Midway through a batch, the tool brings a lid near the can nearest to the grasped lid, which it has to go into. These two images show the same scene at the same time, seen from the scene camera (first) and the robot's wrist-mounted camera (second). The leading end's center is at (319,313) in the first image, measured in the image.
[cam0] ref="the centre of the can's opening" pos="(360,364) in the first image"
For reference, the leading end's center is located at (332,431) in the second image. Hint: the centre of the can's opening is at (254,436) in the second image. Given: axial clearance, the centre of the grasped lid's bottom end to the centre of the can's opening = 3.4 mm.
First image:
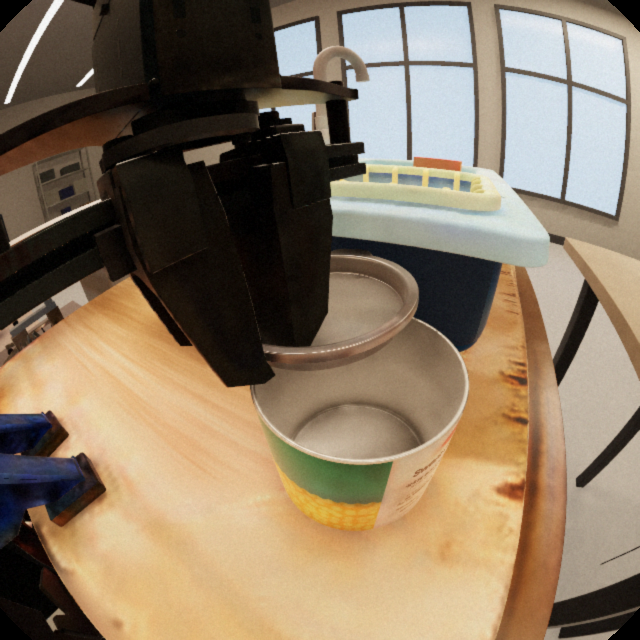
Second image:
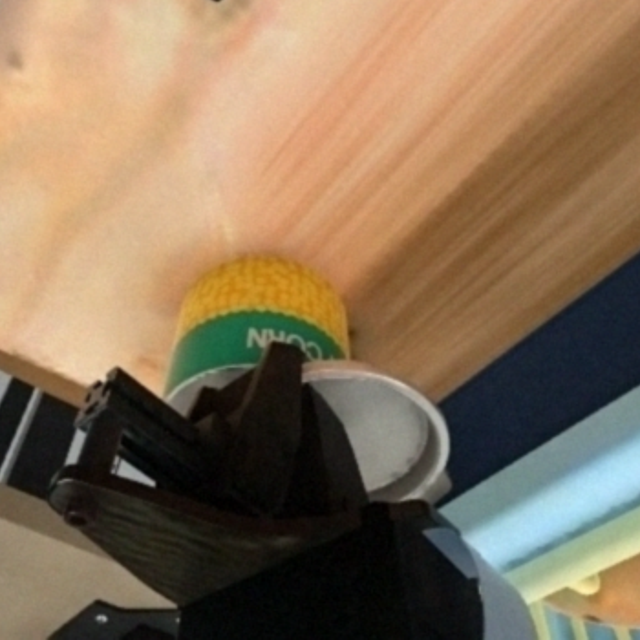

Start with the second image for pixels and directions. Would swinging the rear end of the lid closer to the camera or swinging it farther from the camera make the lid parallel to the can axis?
Farther
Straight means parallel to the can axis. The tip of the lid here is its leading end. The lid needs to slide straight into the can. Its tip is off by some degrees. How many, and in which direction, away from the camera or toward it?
4 degrees, away from the camera.
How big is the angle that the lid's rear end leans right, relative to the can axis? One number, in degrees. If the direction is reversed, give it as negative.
+1
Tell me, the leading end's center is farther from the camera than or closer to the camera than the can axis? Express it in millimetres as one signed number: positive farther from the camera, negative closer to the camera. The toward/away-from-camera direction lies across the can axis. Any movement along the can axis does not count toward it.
-8
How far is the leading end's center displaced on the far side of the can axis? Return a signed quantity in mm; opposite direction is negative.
-8
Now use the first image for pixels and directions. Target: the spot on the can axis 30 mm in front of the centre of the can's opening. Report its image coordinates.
(361,260)
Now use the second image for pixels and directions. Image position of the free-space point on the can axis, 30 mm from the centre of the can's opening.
(249,524)
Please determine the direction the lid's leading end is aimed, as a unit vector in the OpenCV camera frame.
[0.06, -0.59, 0.81]
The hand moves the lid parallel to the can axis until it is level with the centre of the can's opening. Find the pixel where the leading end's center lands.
(332,422)
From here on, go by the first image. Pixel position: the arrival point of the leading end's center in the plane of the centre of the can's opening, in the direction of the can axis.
(320,322)
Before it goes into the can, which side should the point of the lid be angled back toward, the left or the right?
It should be angled back toward the left.
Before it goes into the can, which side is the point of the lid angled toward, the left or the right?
It's angled toward the right.
